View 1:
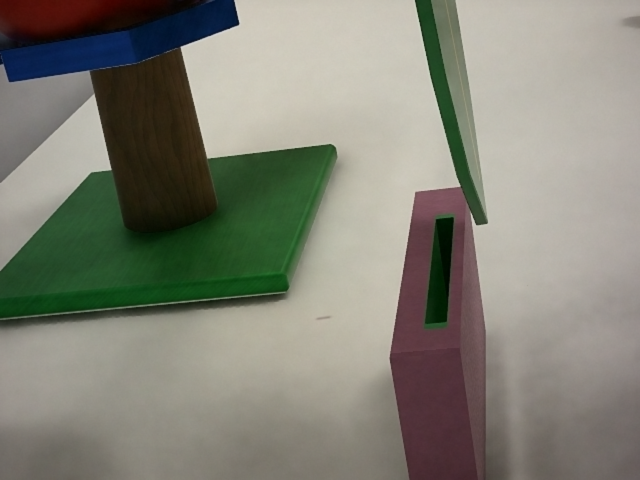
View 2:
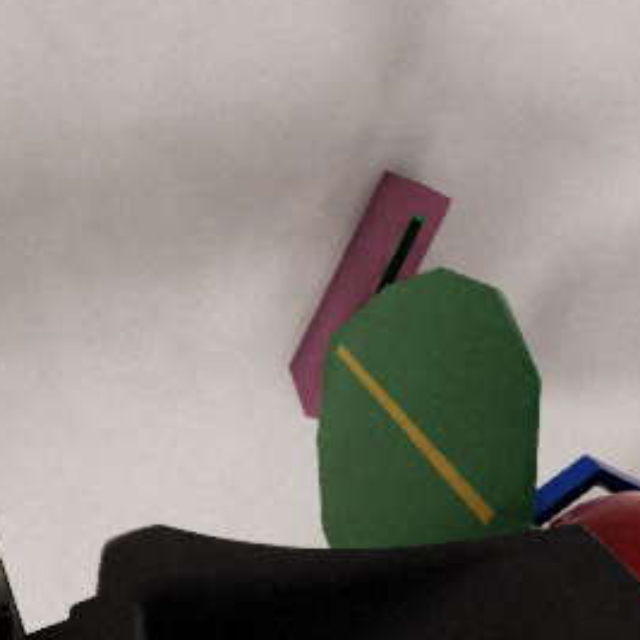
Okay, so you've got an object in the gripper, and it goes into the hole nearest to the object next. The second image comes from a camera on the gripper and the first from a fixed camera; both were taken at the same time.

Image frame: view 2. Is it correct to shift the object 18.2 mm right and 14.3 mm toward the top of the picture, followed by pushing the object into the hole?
No. Swing the object's rear end 5° left, pivoting on its leading end. Then make that move, and push it straight in.
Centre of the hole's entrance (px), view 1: (440,265)
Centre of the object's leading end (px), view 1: (482,224)
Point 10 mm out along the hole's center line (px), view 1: (435,225)
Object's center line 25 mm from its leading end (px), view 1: (463,129)
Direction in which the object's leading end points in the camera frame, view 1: [0.23, 0.88, 0.42]
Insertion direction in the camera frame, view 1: [0.17, 0.91, 0.37]
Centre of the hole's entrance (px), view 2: (381,293)
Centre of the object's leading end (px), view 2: (332,337)
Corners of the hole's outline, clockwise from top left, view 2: (412,217), (422,223), (351,367), (340,363)
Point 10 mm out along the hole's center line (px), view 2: (390,301)
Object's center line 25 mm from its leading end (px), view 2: (355,363)
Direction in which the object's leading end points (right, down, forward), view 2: [-0.39, -0.13, 0.91]
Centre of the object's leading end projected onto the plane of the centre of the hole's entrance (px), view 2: (332,337)
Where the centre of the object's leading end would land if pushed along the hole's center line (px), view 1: (482,225)
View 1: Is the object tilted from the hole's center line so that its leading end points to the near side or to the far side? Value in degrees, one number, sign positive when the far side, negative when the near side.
4
